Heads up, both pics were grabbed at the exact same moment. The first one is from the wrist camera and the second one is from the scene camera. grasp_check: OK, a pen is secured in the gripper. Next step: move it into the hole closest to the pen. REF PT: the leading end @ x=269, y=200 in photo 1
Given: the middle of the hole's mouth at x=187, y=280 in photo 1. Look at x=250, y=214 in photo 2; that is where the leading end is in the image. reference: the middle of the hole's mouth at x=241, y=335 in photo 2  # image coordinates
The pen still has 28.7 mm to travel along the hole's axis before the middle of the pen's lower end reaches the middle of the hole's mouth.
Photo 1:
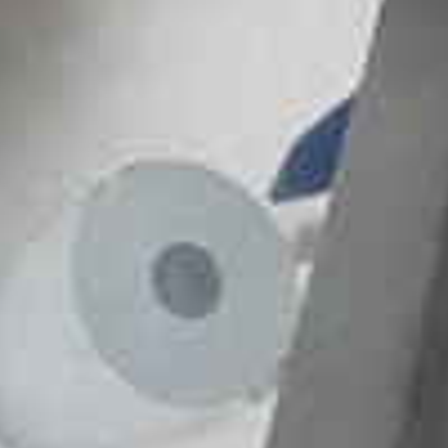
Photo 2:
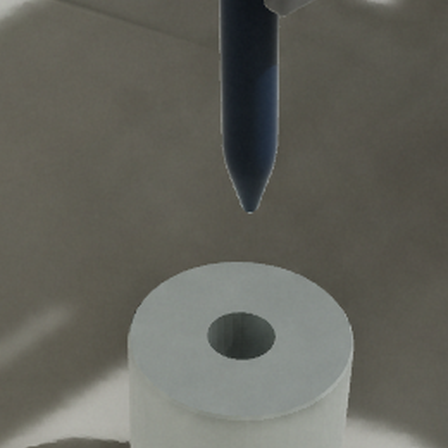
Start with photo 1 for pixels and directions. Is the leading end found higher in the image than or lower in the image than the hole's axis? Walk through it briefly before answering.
Leading end at x=269, y=200, hole at x=187, y=280
Gap along the axis ≈ 28.7 mm
Pushed straight in, it lands at x=176, y=261
Its miss has a component of 16.9 px up in the image
Scale that way ≈ 6.72 px/mm
Offset = 16.9 / 6.72 = 2.5 mm
Final answer: Higher

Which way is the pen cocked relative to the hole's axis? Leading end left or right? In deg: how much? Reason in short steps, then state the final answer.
Leading end at x=269, y=200
10 mm back along its center line: x=307, y=171
If it were straight, that would be at x=306, y=176
The difference has a component of 0.3 px right
At about 7.07 px/mm, that's 0.3 / 7.07 = 0.0 mm
Its rear end leans asin(0.0 / 10) = 0° that way
Final answer: 0°

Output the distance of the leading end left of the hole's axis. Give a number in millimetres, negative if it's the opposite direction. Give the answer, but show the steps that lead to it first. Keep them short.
Leading end at x=269, y=200, hole at x=187, y=280
Gap along the axis ≈ 28.7 mm
Pushed straight in, it lands at x=176, y=261
Its miss has a component of 12.0 px left
Scale that way ≈ 6.33 px/mm
Offset = 12.0 / 6.33 = 1.9 mm
Final answer: 1.9

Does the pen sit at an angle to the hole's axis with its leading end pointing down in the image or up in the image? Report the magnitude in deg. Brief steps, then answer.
Leading end at x=269, y=200
10 mm back along its center line: x=307, y=171
If it were straight, that would be at x=306, y=176
The difference has a component of 5.3 px up in the image
At about 7.5 px/mm, that's 5.3 / 7.5 = 0.7 mm
Its rear end leans asin(0.7 / 10) = 4° that way, so its leading end points down in the image
Final answer: Down, 4°

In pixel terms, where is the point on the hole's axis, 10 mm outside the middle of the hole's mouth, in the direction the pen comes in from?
x=218, y=261

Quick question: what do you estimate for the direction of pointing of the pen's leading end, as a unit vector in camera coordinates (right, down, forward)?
[-0.48, 0.49, 0.73]

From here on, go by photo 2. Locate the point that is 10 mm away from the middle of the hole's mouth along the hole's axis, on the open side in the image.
x=243, y=290

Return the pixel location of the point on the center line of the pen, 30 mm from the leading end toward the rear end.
x=249, y=55

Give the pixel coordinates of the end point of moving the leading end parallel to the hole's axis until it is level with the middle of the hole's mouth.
x=244, y=349
